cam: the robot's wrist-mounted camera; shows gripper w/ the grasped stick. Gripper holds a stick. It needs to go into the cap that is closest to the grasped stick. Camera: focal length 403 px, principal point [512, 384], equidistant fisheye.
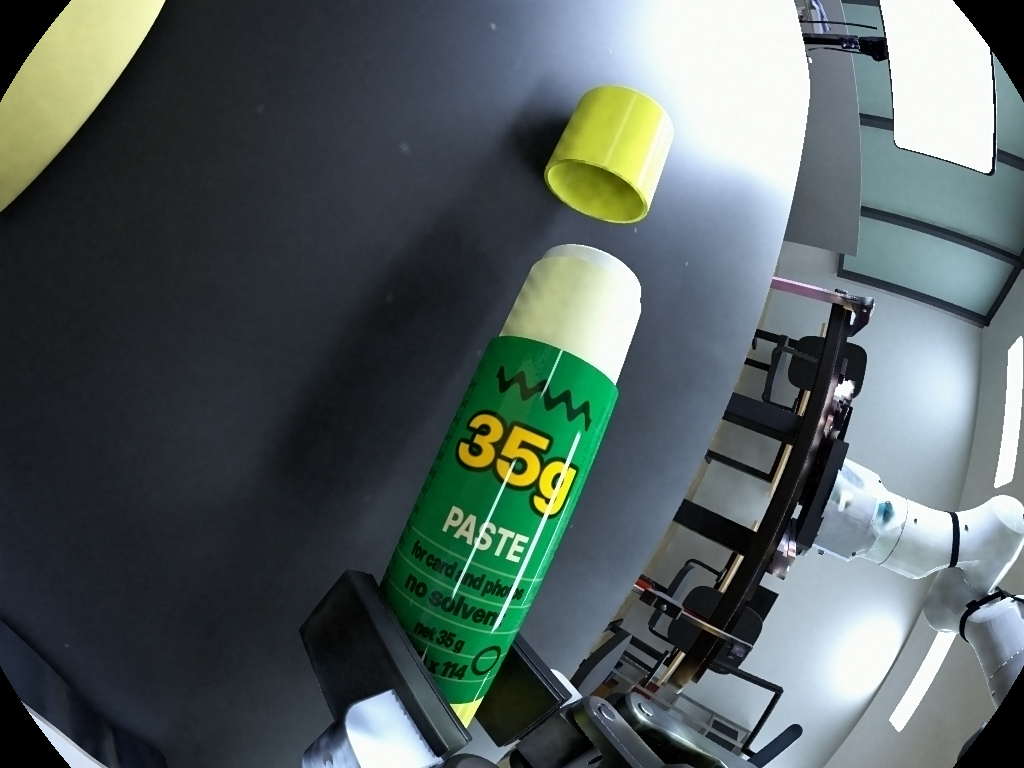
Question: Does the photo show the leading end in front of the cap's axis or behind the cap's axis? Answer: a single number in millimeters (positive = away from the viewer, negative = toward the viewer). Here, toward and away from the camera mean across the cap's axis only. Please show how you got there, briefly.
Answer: Leading end at [591, 277], cap at [595, 193]
Gap along the axis ≈ 26.1 mm
Pushed straight in, it lands at [626, 189]
Its miss has a component of 15.7 px toward the viewer
Scale that way ≈ 1.81 px/mm
Offset = 15.7 / 1.81 = 8.7 mm
So: -8.7
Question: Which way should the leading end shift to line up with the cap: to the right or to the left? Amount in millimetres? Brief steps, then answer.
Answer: Leading end at [591, 277], cap at [595, 193]
Gap along the axis ≈ 26.1 mm
Pushed straight in, it lands at [626, 189]
Its miss has a component of 27.1 px to the right
Scale that way ≈ 3.82 px/mm
Offset = 27.1 / 3.82 = 7.1 mm
So: Left, 7.1 mm
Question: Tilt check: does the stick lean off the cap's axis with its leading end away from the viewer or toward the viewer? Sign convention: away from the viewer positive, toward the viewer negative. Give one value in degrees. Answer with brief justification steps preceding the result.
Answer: If it were straight, the stick would be seen about 72° from end-on
It's seen about 58° from end-on
Its back end leans 72 - 58 = 14° toward the viewer, so its leading end points away from the viewer
So: +14
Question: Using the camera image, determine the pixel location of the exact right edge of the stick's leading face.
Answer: [638, 298]
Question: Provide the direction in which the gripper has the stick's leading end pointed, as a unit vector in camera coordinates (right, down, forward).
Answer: [0.40, -0.89, 0.23]
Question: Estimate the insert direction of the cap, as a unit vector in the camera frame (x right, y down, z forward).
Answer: [0.39, -0.92, -0.01]
